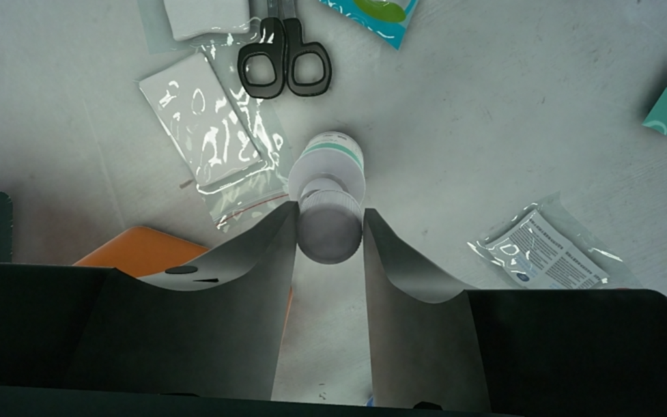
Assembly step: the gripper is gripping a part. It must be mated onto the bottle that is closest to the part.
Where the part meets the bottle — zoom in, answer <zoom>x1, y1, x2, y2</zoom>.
<zoom>260, 130, 410, 280</zoom>
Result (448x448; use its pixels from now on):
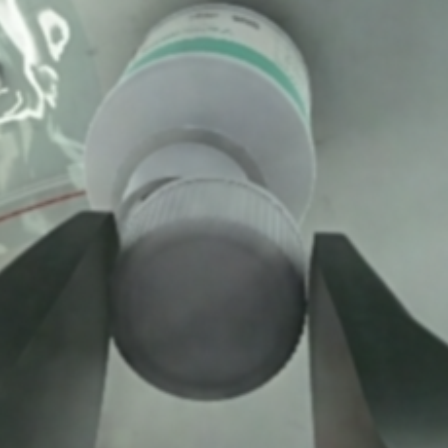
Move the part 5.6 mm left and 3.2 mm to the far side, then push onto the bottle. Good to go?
No. Tilt the part's tail end 3.3 degrees to the far side, pivoting on its leading end. Then make that move, and guide it straight on.
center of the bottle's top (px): [180, 242]
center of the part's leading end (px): [212, 262]
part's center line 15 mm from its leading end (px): [207, 299]
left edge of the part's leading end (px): [121, 243]
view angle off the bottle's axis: 22.8 degrees
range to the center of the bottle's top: 17.8 cm
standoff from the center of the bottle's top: 12.4 mm
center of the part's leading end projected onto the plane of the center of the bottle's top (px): [217, 232]
